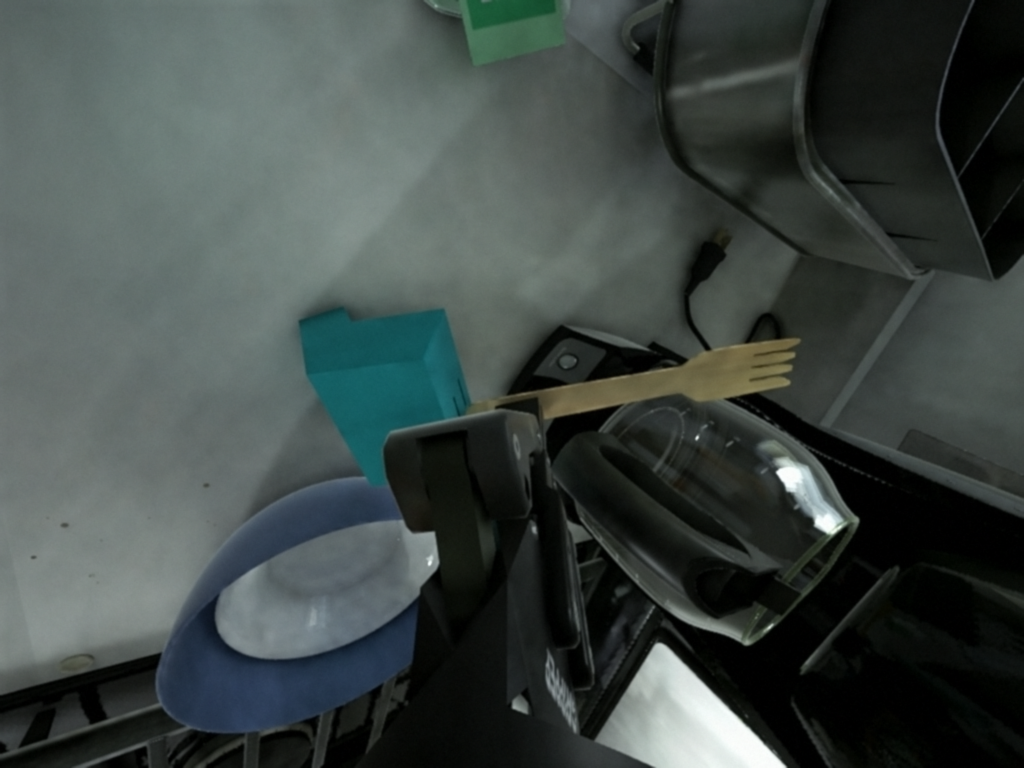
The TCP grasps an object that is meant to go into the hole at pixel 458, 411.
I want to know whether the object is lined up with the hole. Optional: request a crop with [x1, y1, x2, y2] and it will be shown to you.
[420, 320, 600, 500]
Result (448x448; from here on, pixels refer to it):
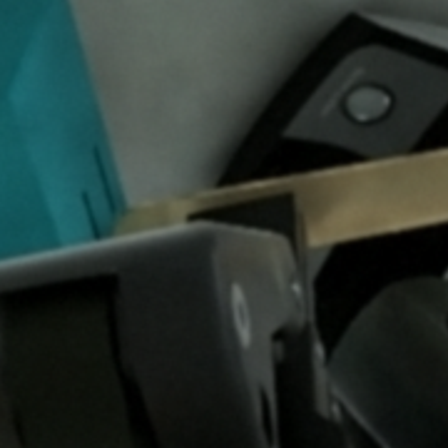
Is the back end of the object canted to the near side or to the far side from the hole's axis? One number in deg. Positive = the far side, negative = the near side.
+3
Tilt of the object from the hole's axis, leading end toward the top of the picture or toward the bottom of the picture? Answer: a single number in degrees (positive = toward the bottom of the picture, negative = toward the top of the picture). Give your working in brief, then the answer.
Leading end at (112, 247)
50 mm back along its center line: (358, 203)
If it were straight, that would be at (361, 218)
The difference has a component of 15.0 px toward the top of the picture
At about 5.08 px/mm, that's 15.0 / 5.08 = 3.0 mm
Its back end leans asin(3.0 / 50) = 3° that way, so its leading end points toward the bottom of the picture
Answer: +3
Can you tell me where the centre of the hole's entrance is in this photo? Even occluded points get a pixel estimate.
(94, 228)
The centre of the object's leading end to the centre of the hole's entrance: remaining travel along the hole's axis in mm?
1.9 mm
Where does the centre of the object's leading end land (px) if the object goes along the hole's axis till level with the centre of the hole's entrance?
(103, 248)
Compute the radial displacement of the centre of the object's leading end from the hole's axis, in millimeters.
6.8
